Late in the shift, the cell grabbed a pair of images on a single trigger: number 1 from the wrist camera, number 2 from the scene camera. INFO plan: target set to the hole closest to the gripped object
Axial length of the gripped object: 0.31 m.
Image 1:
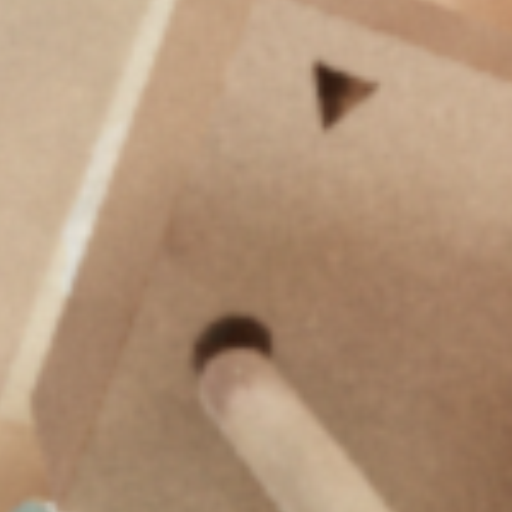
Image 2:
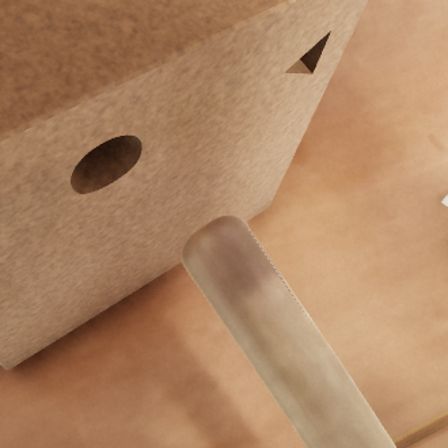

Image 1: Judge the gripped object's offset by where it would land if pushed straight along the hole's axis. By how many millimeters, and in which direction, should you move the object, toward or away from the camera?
7 mm away from the camera

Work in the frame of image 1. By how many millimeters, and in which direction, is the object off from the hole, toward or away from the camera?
7 mm toward the camera

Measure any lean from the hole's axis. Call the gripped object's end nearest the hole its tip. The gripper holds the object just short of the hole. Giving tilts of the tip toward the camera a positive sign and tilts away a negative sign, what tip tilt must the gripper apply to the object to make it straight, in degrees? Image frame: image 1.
-6.9°

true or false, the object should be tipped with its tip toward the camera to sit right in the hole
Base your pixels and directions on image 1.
false

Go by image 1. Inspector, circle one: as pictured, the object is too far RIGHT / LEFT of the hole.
Left

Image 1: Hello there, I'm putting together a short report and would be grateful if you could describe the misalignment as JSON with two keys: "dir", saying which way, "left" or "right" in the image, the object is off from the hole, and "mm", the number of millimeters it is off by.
{"dir": "left", "mm": 2}

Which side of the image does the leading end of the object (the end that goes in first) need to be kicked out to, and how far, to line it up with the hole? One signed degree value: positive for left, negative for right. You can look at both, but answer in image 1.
-8.0°

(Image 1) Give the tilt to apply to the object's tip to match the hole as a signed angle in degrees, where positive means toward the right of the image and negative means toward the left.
+8.0°
